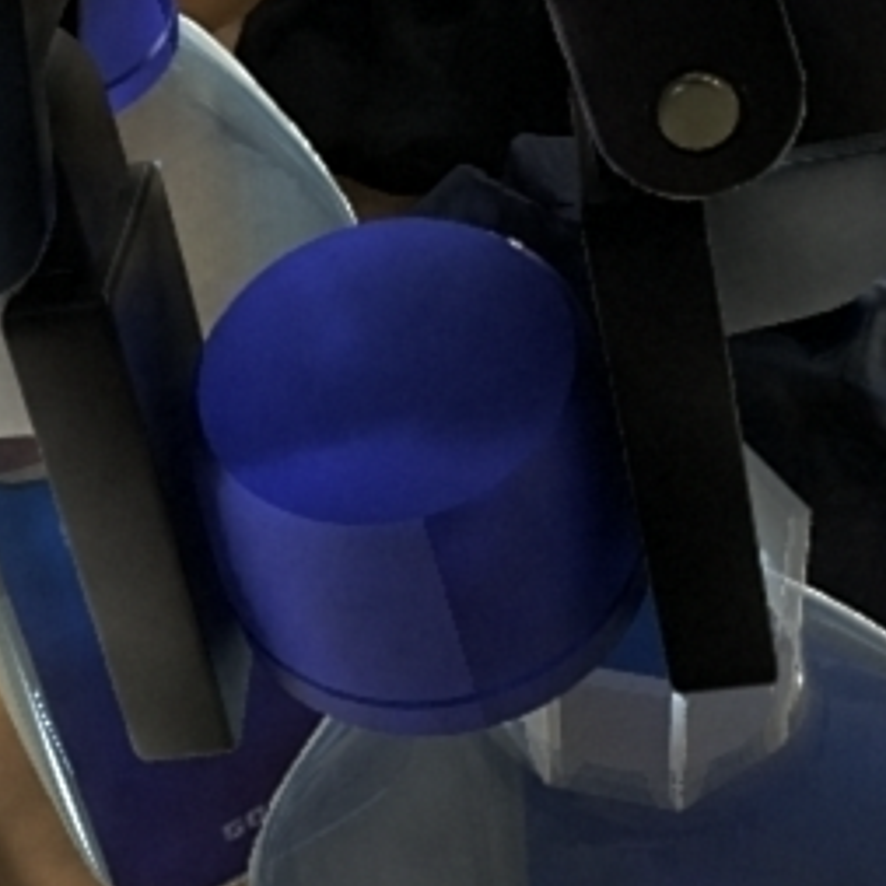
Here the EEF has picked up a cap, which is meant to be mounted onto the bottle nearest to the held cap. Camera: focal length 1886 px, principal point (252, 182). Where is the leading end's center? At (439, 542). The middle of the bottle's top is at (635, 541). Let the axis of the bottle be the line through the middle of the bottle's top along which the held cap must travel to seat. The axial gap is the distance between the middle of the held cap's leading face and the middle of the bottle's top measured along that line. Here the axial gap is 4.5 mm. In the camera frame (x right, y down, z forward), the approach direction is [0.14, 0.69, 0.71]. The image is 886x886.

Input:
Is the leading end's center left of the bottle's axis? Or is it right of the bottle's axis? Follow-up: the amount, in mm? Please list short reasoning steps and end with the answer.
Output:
Leading end at (439, 542), bottle at (635, 541)
Gap along the axis ≈ 4.5 mm
Pushed straight on, it lands at (443, 575)
Its miss has a component of 194.2 px left
Scale that way ≈ 13.53 px/mm
Offset = 194.2 / 13.53 = 14.4 mm
Answer: 14.4 mm left

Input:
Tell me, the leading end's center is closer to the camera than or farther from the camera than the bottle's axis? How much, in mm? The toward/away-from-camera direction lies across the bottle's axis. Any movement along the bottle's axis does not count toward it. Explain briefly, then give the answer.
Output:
Leading end at (439, 542), bottle at (635, 541)
Gap along the axis ≈ 4.5 mm
Pushed straight on, it lands at (443, 575)
Its miss has a component of 27.8 px closer to the camera
Scale that way ≈ 11.54 px/mm
Offset = 27.8 / 11.54 = 2.4 mm
Answer: 2.4 mm closer

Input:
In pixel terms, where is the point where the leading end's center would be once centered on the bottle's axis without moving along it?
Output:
(635, 507)

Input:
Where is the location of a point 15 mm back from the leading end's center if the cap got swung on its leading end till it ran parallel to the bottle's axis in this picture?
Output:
(423, 419)
